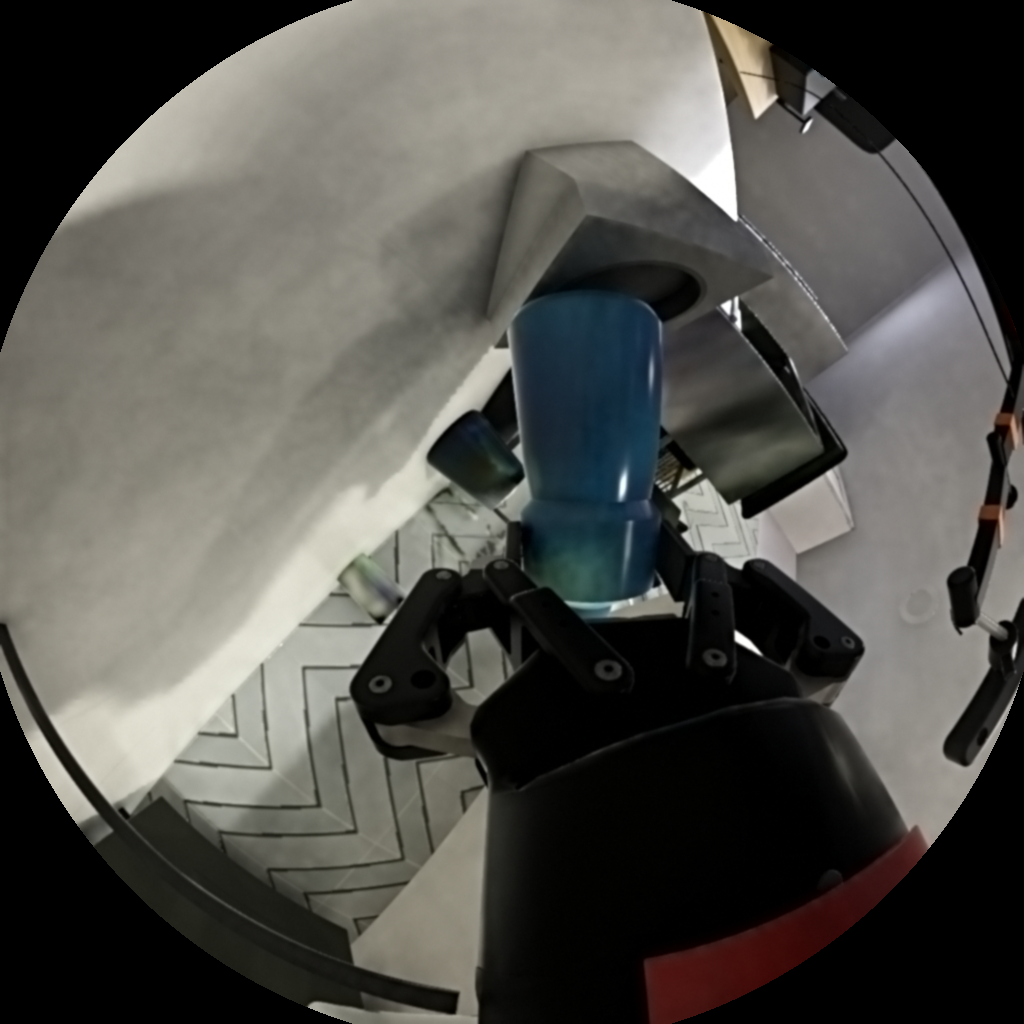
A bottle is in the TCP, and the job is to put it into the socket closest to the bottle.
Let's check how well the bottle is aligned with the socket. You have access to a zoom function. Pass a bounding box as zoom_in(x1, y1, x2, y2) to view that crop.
zoom_in(240, 90, 800, 650)
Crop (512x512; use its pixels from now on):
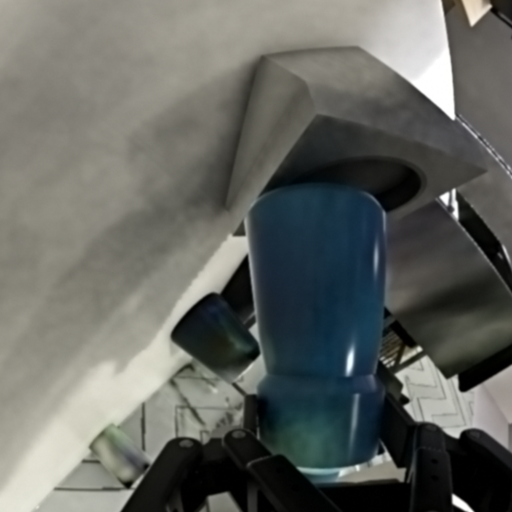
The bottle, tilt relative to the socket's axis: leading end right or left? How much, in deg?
8° right
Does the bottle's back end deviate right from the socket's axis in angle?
no
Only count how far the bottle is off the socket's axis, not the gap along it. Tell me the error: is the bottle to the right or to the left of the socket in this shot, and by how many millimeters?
To the left, 21.9 millimeters
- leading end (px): [315, 211]
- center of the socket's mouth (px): [354, 195]
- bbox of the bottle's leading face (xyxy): [248, 182, 381, 232]
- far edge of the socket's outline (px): [356, 220]
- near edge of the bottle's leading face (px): [303, 182]
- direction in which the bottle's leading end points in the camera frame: [-0.02, -0.99, -0.11]
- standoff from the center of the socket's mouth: 6.5 mm
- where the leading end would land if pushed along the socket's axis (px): [312, 201]
